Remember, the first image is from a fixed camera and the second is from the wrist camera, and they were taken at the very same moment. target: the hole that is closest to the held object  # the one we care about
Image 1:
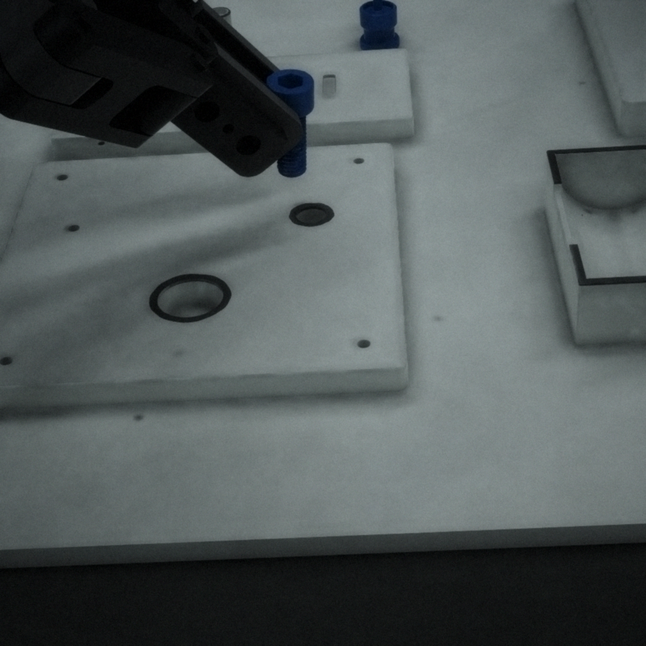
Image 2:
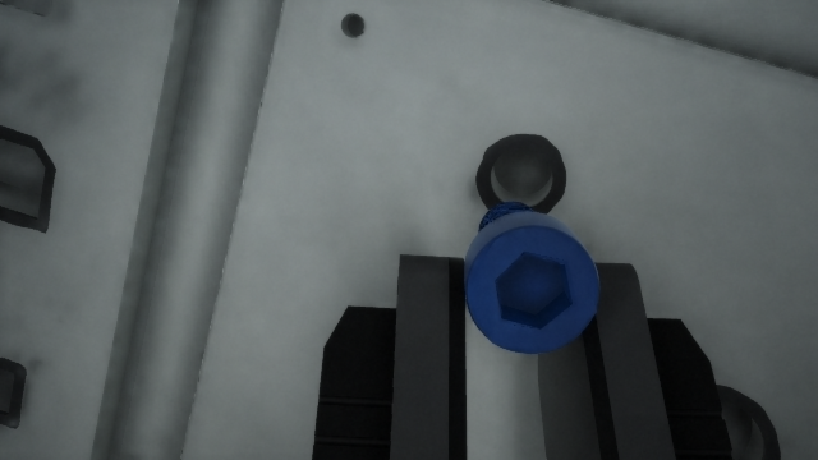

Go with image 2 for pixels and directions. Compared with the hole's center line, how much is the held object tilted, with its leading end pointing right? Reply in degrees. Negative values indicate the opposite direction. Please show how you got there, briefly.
Leading end at (510, 232)
20 mm back along its center line: (522, 269)
If it were straight, that would be at (504, 277)
The difference has a component of 18.1 px right
At about 9.66 px/mm, that's 18.1 / 9.66 = 1.9 mm
Its tail end leans asin(1.9 / 20) = 5° that way, so its leading end points left
Final answer: -5

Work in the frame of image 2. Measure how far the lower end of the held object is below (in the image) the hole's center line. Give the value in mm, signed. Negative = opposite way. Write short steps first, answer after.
Leading end at (510, 232), hole at (521, 178)
Gap along the axis ≈ 15.3 mm
Pushed straight in, it lands at (514, 207)
Its miss has a component of 29.5 px down in the image
Scale that way ≈ 6.87 px/mm
Offset = 29.5 / 6.87 = 4.3 mm
Final answer: 4.3

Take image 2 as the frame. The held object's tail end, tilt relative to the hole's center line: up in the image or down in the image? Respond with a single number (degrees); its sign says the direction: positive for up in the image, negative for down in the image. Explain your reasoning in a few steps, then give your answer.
Leading end at (510, 232)
20 mm back along its center line: (522, 269)
If it were straight, that would be at (504, 277)
The difference has a component of 8.1 px up in the image
At about 9.21 px/mm, that's 8.1 / 9.21 = 0.9 mm
Its tail end leans asin(0.9 / 20) = 3° that way, so its leading end points down in the image
Final answer: 3
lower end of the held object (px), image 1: (291, 169)
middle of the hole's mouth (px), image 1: (311, 214)
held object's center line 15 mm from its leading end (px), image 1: (290, 123)
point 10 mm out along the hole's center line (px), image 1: (308, 184)
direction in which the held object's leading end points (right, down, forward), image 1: [0.00, 0.75, 0.66]
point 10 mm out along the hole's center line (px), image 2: (519, 191)
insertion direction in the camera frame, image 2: [0.15, -0.23, 0.96]
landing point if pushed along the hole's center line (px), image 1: (296, 215)
